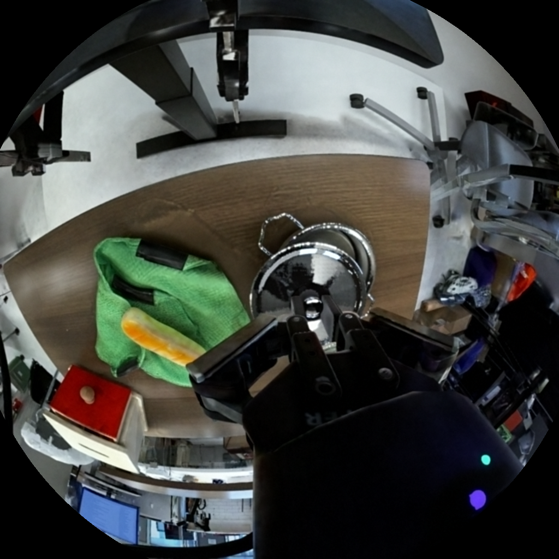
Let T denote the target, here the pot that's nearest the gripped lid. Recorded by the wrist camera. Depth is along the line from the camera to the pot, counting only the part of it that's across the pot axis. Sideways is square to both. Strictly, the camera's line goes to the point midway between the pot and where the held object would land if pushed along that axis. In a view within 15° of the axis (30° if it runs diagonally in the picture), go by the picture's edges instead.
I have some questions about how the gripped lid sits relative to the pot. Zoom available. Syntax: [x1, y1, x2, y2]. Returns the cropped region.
[210, 140, 440, 370]
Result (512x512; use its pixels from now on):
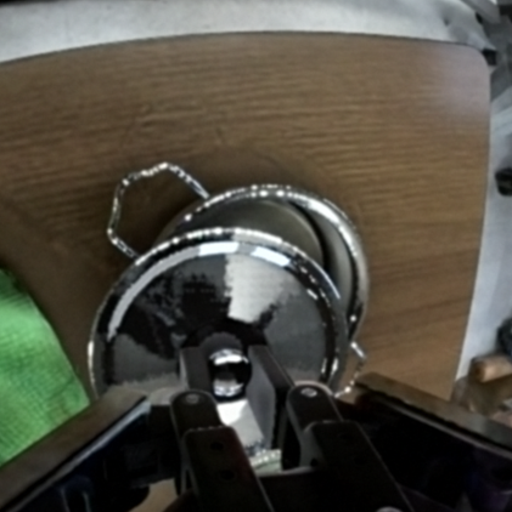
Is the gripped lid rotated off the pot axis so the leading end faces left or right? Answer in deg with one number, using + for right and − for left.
2
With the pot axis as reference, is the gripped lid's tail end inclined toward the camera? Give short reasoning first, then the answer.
If it were straight, the gripped lid would be seen about 36° from end-on
It's seen about 25° from end-on
Its tail end leans 36 - 25 = 11° toward the camera, so its leading end points away from the camera
Final answer: yes
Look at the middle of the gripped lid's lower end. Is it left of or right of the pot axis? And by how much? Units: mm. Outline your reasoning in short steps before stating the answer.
Leading end at [222, 360], pot at [263, 312]
Gap along the axis ≈ 12.6 mm
Pushed straight on, it lands at [213, 343]
Its miss has a component of 58.4 px left
Scale that way ≈ 2.56 px/mm
Offset = 58.4 / 2.56 = 22.8 mm
Final answer: left, 22.8 mm
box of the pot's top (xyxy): [136, 185, 370, 413]
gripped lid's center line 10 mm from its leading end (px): [227, 371]
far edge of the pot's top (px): [310, 390]
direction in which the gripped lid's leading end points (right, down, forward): [-0.02, -0.30, 0.95]
